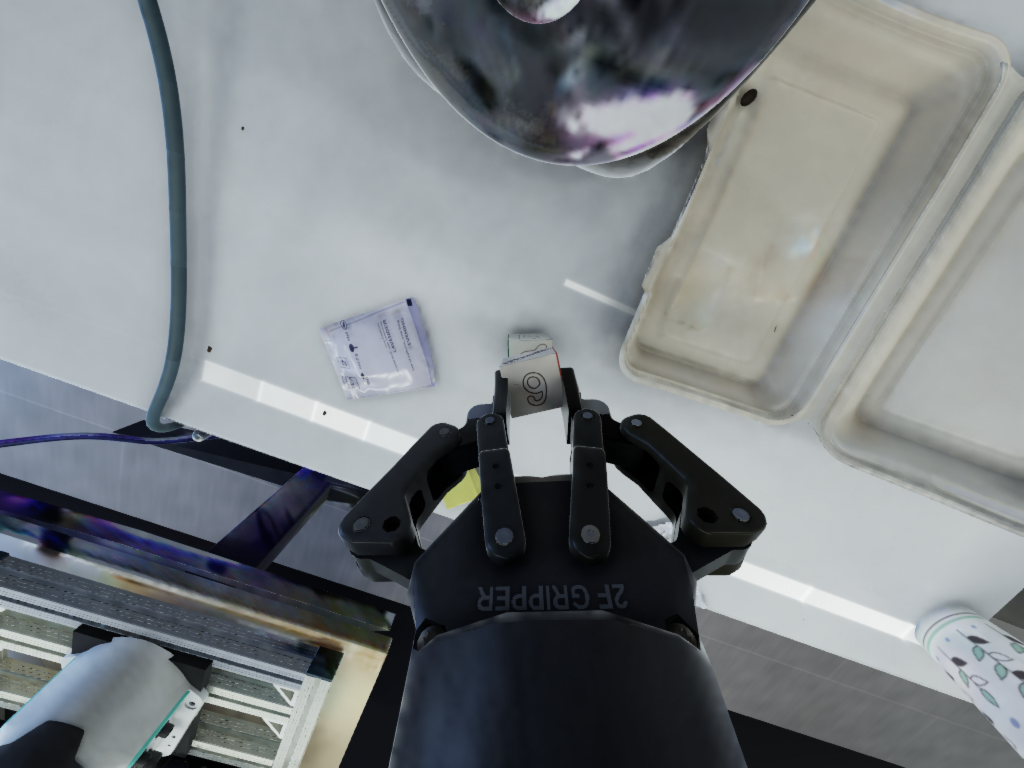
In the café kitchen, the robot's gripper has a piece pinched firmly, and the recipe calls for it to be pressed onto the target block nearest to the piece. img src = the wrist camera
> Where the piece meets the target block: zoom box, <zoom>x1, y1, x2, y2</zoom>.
<zoom>470, 320, 580, 430</zoom>
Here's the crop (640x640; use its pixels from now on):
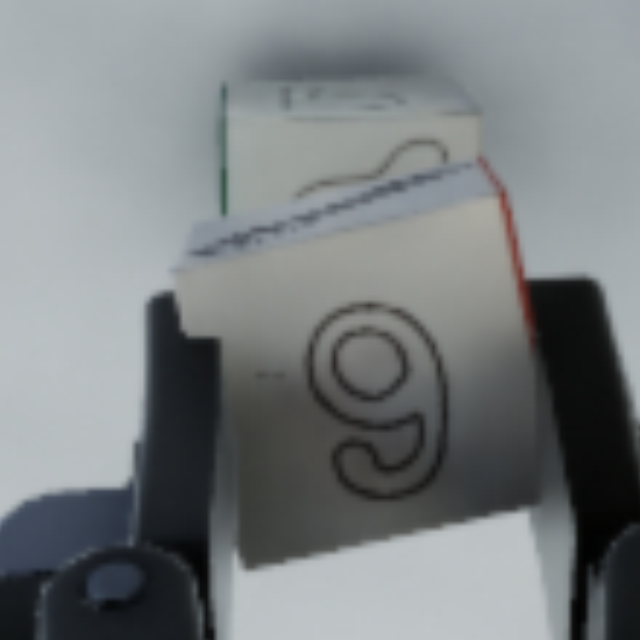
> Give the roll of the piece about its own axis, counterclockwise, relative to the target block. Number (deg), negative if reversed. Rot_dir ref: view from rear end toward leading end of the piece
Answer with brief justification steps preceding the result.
Across its leading end, its midline runs from [220, 358] to [511, 291]
Matched to the target block, that would run from [216, 328] to [515, 322]
So it's rolled about 12° counterclockwise
So: 12
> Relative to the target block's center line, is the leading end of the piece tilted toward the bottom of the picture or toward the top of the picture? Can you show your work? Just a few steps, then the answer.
Leading end at [365, 325]
20 mm back along its center line: [371, 362]
If it were straight, that would be at [374, 383]
The difference has a component of 20.2 px toward the top of the picture
At about 10.18 px/mm, that's 20.2 / 10.18 = 2.0 mm
Its rear end leans asin(2.0 / 20) = 6° that way, so its leading end points toward the bottom of the picture
So: down
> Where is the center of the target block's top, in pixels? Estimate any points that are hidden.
[351, 239]
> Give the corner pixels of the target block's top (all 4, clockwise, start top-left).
[216, 118], [484, 112], [482, 356], [223, 361]
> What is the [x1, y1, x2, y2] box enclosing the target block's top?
[216, 112, 484, 361]
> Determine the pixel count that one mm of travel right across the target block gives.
8.3
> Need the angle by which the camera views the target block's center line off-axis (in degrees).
14°
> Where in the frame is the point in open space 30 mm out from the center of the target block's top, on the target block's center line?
[361, 304]
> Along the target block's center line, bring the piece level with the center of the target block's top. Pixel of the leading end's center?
[353, 245]
